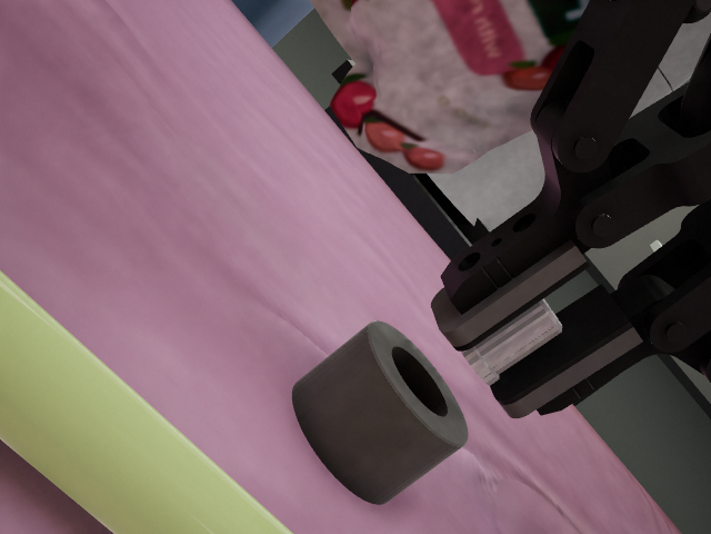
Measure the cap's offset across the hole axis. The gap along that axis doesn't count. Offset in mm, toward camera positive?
-3 mm
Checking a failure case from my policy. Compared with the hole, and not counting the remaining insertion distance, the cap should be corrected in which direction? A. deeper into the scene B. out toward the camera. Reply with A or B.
B
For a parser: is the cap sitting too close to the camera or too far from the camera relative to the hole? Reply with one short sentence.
It is too far from the camera.
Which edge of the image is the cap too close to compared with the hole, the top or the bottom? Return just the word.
bottom
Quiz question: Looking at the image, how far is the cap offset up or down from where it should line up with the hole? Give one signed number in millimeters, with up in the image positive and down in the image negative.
-2 mm
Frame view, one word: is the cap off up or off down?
down
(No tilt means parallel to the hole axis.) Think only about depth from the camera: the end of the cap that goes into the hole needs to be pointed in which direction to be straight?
Away from the camera
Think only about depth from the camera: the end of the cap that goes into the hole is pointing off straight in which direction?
Toward the camera
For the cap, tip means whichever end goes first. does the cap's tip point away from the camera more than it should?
no
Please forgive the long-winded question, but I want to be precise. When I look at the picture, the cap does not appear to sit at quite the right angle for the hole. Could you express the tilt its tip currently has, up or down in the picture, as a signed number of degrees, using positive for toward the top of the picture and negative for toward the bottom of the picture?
+3°
